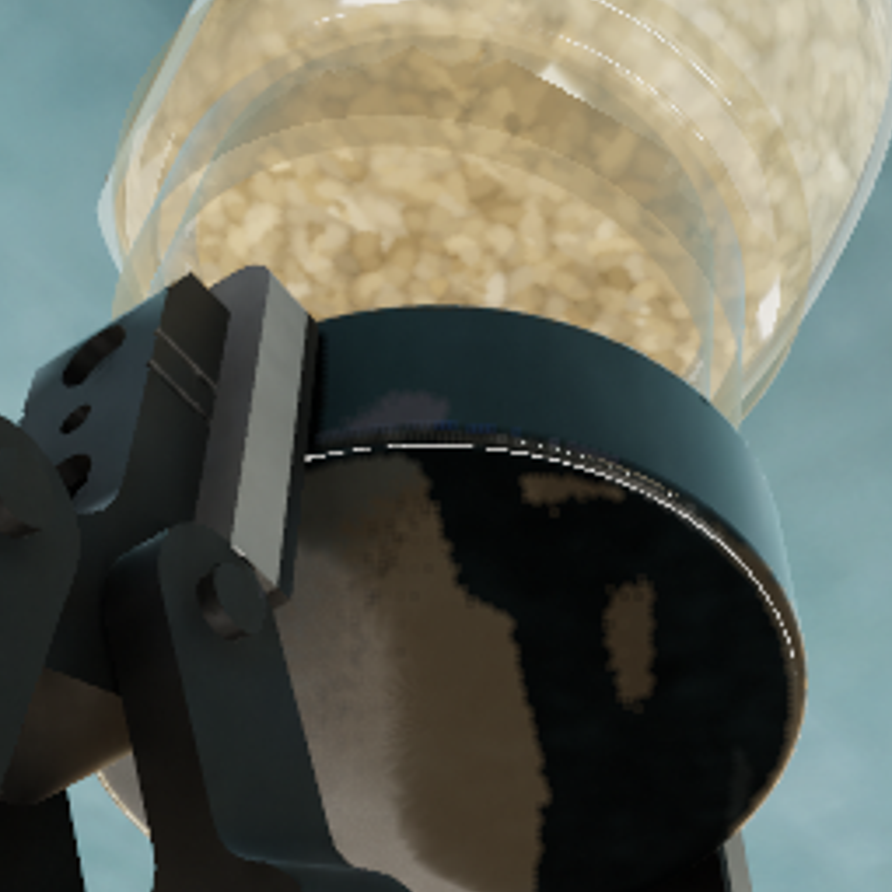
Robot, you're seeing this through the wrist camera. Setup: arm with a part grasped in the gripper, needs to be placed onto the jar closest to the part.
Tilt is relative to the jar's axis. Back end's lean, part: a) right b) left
a
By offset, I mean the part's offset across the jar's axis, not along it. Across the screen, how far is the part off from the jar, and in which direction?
6.1 mm to the right
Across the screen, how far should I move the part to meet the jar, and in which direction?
6.1 mm to the left
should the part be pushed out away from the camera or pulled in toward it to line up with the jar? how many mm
pulled in toward the camera, 15.8 mm
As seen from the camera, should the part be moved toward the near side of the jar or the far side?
near
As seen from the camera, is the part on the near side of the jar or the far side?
far
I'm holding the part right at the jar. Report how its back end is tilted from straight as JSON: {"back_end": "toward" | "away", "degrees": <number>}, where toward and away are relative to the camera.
{"back_end": "toward", "degrees": 2}
